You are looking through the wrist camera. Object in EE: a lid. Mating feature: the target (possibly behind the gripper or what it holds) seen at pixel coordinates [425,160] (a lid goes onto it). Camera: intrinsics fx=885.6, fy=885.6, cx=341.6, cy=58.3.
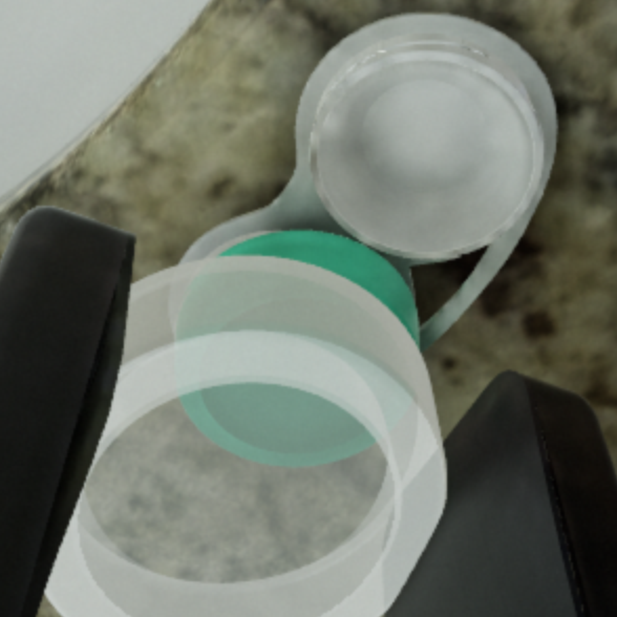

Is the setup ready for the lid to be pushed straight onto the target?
Not yet. Swing the lid's back end 11° left and 6° away from the camera, pivoting on its leading end. Move the lid 14.9 mm right and 7.0 mm toward the camera. Then slide it straight on.
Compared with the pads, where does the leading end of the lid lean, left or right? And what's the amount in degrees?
0°
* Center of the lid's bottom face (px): [238, 432]
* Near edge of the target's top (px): [440, 50]
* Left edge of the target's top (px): [308, 147]
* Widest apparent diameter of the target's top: 235 px
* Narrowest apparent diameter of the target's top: 209 px
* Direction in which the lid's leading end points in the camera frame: [-0.13, -0.27, 0.95]
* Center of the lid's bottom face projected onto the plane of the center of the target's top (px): [293, 199]
